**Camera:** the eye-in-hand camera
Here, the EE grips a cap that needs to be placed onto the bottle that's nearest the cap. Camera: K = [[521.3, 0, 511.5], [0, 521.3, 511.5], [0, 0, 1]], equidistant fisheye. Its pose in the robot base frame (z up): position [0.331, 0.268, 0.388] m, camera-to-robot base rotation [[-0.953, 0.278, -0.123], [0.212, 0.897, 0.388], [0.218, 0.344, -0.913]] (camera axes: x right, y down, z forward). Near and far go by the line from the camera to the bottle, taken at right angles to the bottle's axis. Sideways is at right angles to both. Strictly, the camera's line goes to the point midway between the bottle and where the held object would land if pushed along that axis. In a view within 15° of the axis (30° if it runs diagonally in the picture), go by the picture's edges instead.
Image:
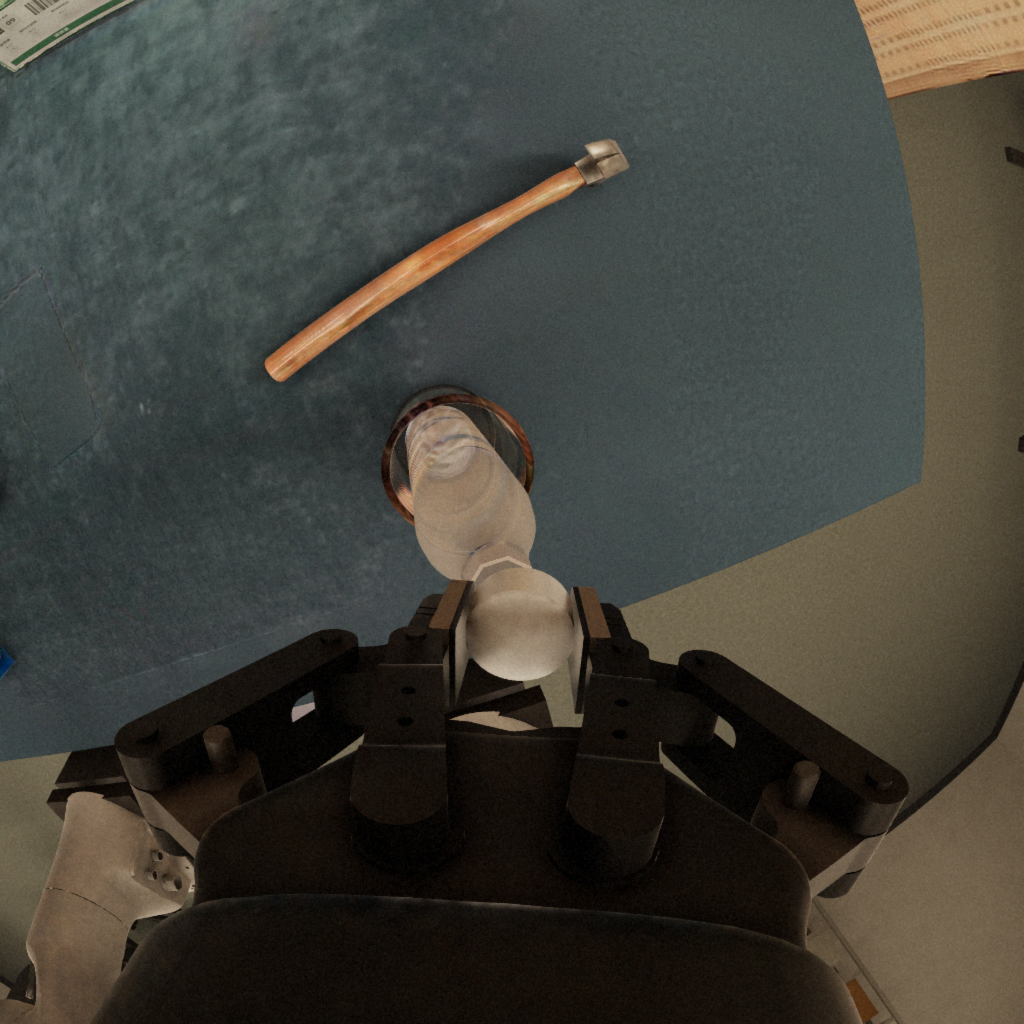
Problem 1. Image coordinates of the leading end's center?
(521, 613)

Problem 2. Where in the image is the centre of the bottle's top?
(502, 589)

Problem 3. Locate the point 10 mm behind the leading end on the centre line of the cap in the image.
(519, 631)

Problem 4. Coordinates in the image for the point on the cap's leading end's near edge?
(503, 569)

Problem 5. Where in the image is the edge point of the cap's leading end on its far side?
(537, 652)

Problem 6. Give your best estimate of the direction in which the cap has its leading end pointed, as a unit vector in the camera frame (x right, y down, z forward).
[0.05, -0.35, 0.93]

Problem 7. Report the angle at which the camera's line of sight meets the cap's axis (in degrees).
32°

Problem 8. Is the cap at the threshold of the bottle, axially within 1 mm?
No

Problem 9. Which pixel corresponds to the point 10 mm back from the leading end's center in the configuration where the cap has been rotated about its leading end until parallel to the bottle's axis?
(529, 631)

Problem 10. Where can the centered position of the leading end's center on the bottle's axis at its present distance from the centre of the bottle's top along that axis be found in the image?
(520, 630)

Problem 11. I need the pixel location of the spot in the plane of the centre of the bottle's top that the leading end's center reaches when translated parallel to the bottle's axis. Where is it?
(503, 573)

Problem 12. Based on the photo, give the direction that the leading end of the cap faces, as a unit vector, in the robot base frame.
[-0.26, 0.06, -0.96]

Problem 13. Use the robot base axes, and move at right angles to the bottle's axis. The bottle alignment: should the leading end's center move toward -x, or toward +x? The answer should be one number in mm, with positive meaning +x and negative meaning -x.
1.5

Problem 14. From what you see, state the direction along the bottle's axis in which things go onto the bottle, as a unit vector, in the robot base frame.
[0.00, 0.00, -1.00]

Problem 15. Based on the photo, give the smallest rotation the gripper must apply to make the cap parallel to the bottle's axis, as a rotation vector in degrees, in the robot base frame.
[-3, -15, 0]

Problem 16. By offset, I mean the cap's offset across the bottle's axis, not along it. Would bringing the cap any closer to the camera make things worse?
Yes

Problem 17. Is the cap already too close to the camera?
Yes

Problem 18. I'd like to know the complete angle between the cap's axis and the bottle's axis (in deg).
15°
